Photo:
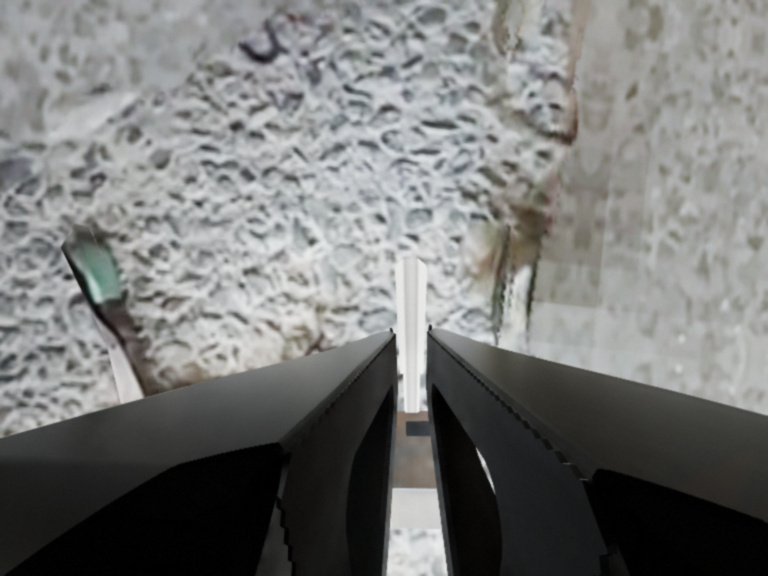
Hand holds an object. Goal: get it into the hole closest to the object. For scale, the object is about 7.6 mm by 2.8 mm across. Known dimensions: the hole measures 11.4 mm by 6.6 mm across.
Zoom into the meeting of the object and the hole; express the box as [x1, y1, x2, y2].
[340, 370, 490, 520]
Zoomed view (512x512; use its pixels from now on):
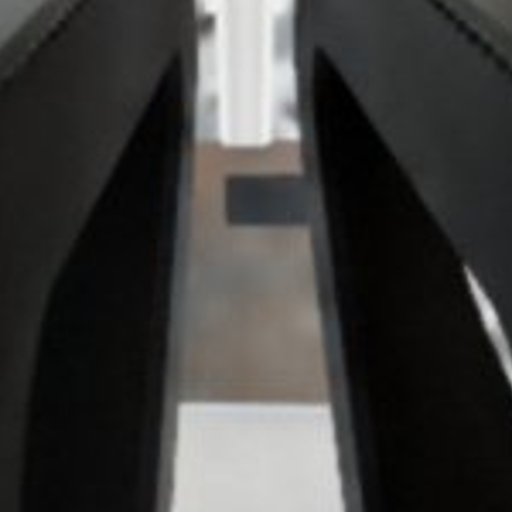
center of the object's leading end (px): (245, 133)
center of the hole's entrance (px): (270, 199)
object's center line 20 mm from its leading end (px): (244, 25)
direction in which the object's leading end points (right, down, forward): [0.06, 0.80, 0.60]
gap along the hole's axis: 18.7 mm
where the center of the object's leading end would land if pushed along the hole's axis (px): (246, 222)
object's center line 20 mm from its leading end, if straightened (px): (243, 16)
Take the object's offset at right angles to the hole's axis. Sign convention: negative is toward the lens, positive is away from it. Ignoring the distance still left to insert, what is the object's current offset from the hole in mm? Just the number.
-3.0
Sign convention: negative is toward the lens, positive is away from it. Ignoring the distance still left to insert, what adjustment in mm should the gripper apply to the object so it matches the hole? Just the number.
3.0
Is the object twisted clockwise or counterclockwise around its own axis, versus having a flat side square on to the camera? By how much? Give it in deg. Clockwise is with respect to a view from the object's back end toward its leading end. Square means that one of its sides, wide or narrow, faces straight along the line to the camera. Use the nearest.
counterclockwise, 2°
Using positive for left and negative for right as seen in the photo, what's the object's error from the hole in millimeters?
+3.0 mm
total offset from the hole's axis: 4.2 mm
